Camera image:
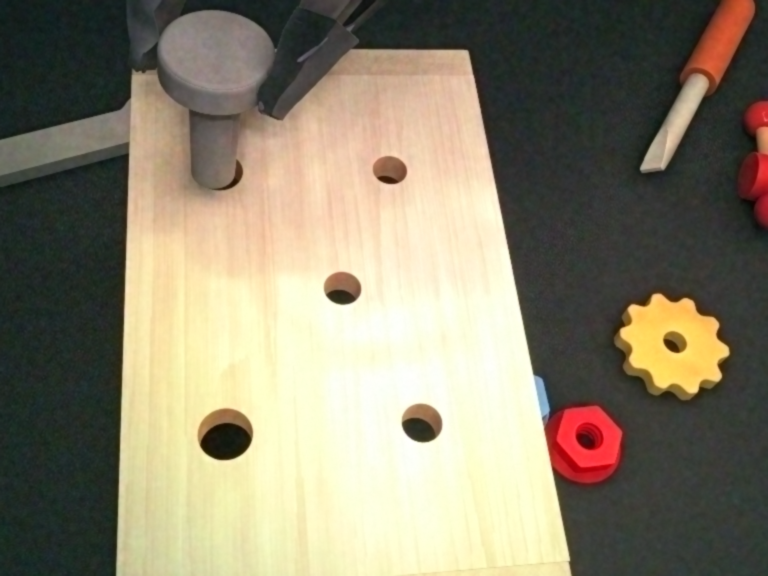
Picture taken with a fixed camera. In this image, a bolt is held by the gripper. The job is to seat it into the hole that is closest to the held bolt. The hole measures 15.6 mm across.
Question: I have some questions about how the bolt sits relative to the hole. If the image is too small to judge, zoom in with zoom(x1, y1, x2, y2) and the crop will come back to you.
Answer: zoom(130, 70, 320, 260)
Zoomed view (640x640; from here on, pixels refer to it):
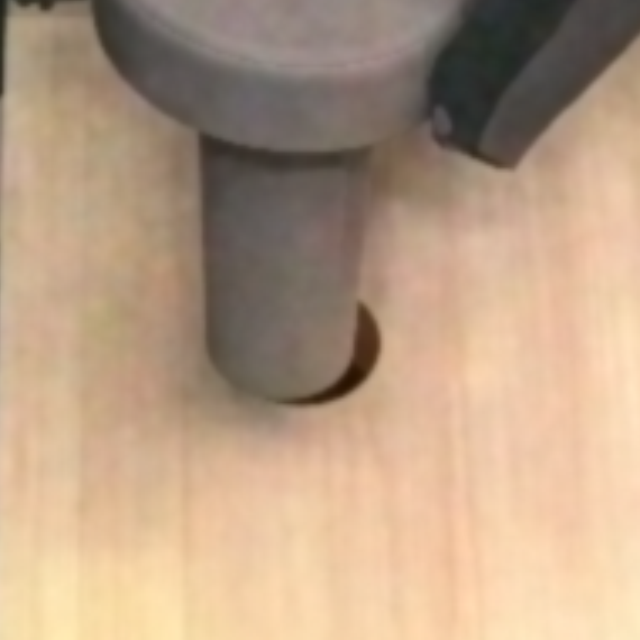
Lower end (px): (279, 346)
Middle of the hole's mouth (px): (302, 342)
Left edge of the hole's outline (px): (223, 345)
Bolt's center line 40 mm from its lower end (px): (290, 52)
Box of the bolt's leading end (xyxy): [205, 290, 353, 402]
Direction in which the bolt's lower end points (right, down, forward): [-0.17, 0.55, 0.82]
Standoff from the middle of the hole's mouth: 4 mm
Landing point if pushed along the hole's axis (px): (281, 371)
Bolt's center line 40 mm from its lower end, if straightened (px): (261, 76)
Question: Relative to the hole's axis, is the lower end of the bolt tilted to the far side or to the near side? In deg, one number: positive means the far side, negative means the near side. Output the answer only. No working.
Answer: -4.1
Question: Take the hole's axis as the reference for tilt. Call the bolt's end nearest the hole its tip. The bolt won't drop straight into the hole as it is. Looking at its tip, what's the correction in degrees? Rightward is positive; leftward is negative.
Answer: +3.8°
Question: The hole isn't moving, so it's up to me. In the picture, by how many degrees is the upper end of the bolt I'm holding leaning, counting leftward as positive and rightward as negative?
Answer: -3.8°
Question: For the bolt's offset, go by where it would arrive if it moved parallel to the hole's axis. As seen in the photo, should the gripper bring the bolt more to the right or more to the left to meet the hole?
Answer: It should bring it more to the right.
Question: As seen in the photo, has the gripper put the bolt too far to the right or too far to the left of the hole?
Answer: It has put it too far to the left.
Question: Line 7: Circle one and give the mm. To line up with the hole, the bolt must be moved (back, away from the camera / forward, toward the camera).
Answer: Back, away from the camera, 4 mm
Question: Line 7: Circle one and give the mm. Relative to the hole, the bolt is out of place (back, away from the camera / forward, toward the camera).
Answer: Forward, toward the camera, 4 mm
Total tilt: 5.6°
